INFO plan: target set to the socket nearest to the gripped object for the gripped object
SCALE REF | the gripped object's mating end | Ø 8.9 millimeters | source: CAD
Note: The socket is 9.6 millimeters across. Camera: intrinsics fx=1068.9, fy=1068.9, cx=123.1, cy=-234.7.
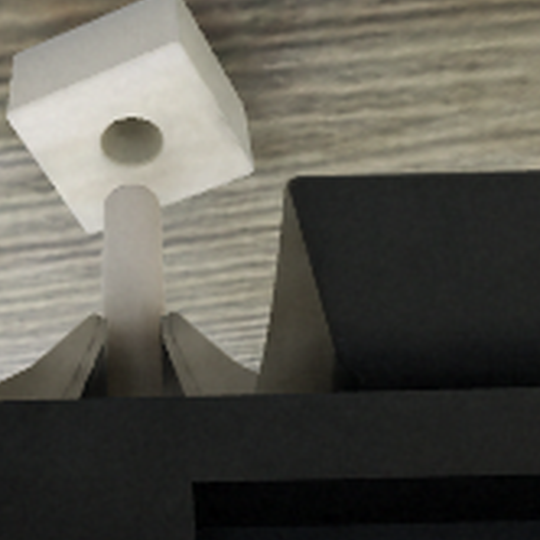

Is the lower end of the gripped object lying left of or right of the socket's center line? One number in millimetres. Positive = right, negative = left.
-0.3
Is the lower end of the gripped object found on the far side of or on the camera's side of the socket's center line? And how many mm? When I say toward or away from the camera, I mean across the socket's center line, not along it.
Far side, 7.5 mm
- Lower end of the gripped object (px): (131, 203)
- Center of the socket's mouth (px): (132, 144)
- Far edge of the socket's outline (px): (132, 168)
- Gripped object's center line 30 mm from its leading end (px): (133, 382)
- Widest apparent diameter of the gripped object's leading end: 57 px
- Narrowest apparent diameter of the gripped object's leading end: 42 px
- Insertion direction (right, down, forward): [-0.02, -0.40, 0.92]
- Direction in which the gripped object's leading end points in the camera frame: [0.00, -0.40, 0.92]
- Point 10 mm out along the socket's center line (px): (133, 192)
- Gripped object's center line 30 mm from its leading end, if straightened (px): (137, 381)
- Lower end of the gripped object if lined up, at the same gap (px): (132, 166)
